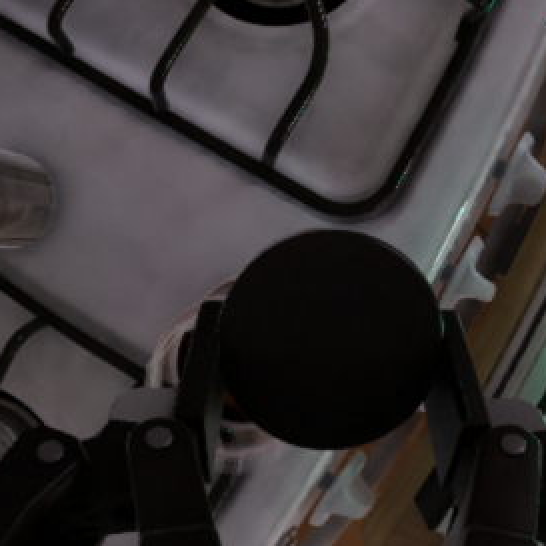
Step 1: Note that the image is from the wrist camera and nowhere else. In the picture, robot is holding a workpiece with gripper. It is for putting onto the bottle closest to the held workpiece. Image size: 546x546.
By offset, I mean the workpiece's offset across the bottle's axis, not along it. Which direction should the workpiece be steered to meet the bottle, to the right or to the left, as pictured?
It should be steered to the left.

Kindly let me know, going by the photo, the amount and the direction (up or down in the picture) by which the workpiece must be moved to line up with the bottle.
Down, 19.5 mm

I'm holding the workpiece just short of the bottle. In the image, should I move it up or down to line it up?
down
